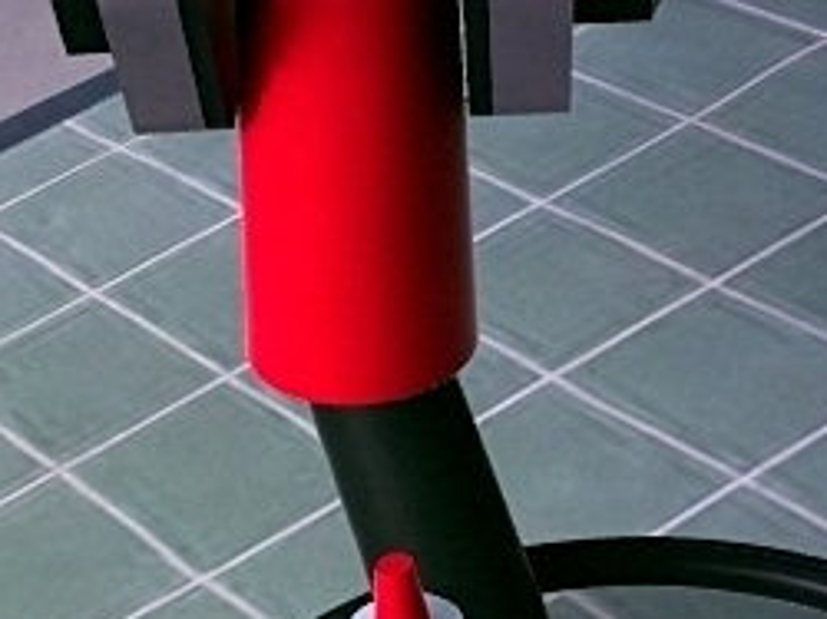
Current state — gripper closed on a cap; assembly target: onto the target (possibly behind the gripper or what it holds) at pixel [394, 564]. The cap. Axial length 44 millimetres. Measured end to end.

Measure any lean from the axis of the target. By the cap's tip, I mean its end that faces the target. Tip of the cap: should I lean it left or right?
Right.
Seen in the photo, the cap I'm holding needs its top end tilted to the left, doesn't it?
Yes
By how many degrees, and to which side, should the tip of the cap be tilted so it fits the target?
5° to the right
